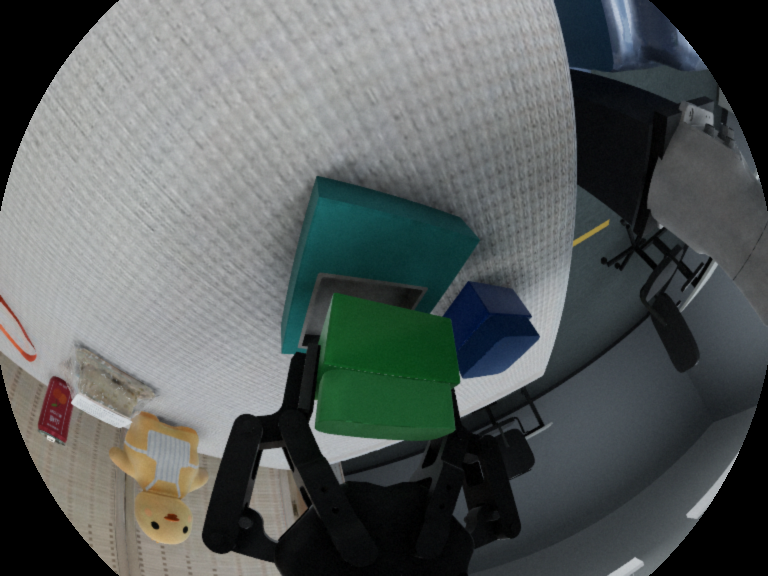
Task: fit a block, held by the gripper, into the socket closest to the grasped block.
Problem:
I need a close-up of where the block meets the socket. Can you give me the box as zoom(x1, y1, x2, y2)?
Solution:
zoom(200, 200, 530, 530)
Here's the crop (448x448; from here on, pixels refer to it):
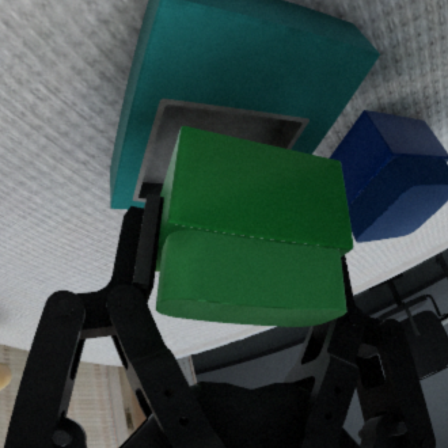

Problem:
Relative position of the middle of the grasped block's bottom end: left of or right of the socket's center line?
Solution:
right

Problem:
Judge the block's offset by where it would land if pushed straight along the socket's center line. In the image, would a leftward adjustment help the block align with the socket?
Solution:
Yes

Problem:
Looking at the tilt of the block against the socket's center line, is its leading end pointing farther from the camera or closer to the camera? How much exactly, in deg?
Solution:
1° closer

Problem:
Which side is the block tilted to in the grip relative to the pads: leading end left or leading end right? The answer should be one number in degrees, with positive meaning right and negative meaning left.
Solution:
0

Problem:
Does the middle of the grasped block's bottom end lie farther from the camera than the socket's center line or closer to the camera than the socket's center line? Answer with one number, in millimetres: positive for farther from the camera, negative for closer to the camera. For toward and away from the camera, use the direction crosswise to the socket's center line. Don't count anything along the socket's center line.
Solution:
-6.9

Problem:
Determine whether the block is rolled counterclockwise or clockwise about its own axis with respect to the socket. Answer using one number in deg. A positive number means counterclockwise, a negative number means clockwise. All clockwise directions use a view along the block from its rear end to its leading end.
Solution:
4

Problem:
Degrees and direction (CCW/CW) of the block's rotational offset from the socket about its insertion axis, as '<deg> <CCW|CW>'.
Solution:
4 CCW

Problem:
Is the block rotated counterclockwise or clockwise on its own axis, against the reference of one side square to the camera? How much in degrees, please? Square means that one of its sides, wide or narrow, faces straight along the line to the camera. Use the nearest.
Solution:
18° clockwise

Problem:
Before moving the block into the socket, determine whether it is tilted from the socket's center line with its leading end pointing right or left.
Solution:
right

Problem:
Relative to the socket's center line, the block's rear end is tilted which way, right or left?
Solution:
left
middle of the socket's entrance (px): (216, 163)
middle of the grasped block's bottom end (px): (239, 188)
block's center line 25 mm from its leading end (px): (238, 242)
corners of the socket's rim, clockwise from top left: (165, 103), (303, 122), (250, 202), (137, 198)
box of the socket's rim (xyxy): [137, 103, 303, 202]
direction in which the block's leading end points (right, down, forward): [0.00, -0.73, 0.68]
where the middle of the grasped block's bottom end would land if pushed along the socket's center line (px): (229, 150)
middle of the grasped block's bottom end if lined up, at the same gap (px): (225, 201)
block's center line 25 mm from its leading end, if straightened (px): (254, 239)
